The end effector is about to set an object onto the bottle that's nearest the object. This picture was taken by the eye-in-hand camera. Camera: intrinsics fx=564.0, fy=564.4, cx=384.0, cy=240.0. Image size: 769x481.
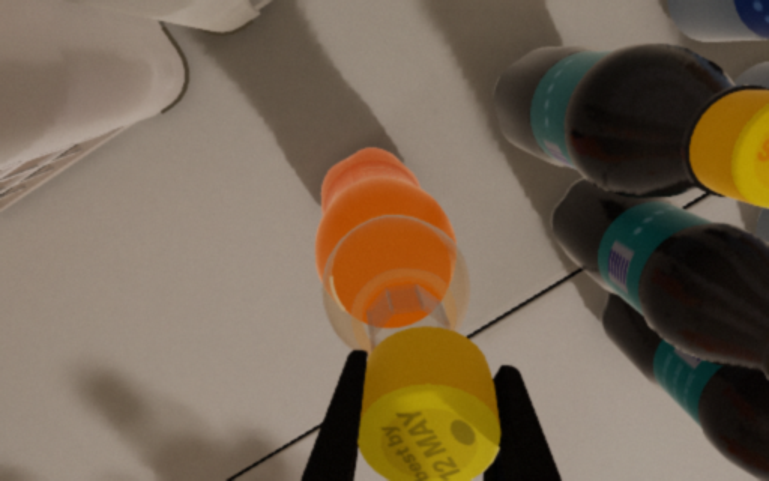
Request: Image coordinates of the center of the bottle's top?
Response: [411, 344]

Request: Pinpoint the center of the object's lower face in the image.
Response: [426, 378]

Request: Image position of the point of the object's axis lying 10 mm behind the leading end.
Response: [427, 411]

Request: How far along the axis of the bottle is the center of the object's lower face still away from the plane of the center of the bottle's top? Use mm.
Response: 25.3 mm

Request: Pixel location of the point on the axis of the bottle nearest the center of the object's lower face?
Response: [427, 399]

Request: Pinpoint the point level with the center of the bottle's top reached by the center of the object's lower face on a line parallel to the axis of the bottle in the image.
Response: [411, 325]

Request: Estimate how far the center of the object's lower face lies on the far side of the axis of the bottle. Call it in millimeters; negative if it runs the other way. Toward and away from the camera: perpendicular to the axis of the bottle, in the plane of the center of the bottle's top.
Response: -5.4

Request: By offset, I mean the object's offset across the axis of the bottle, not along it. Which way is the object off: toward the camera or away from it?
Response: Toward the camera, 5.4 mm.

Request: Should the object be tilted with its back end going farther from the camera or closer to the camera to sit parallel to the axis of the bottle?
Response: closer

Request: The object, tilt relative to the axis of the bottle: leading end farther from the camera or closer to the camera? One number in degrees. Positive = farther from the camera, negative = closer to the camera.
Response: -7

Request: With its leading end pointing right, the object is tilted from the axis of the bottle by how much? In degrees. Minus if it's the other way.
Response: 10

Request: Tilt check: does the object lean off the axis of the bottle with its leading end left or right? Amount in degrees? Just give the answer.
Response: 10 degrees right
